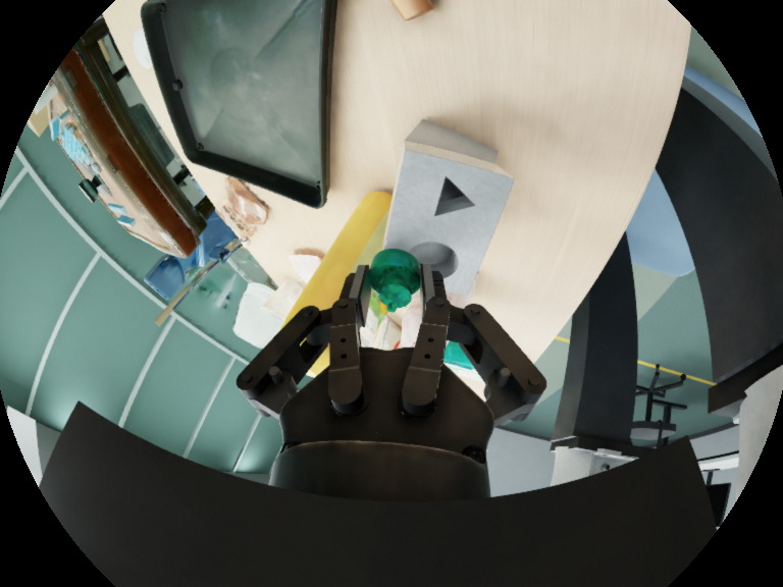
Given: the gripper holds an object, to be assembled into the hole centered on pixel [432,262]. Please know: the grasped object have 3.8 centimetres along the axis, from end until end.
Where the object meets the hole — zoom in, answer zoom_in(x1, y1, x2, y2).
zoom_in(280, 160, 510, 390)
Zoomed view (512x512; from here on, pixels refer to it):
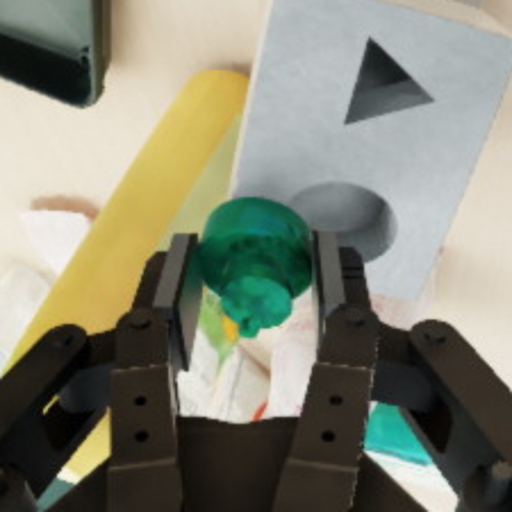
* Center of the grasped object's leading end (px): [257, 238]
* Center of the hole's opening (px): [339, 226]
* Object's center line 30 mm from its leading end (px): [256, 291]
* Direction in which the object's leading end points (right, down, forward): [0.02, -0.57, 0.82]
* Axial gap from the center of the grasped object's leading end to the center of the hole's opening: 9 mm
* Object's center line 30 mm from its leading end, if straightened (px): [256, 297]
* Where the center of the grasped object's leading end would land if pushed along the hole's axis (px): [258, 223]

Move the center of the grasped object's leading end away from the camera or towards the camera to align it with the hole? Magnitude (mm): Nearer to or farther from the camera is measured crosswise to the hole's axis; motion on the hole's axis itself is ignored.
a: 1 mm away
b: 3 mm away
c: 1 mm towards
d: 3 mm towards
b

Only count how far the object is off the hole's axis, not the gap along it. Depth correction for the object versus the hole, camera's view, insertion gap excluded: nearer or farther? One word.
farther

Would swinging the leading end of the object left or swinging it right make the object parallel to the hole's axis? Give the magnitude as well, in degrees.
Right, 1°

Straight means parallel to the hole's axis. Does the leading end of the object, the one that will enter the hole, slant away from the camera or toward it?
away

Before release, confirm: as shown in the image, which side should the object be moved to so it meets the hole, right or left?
Right

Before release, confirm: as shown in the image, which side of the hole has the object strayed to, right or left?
Left
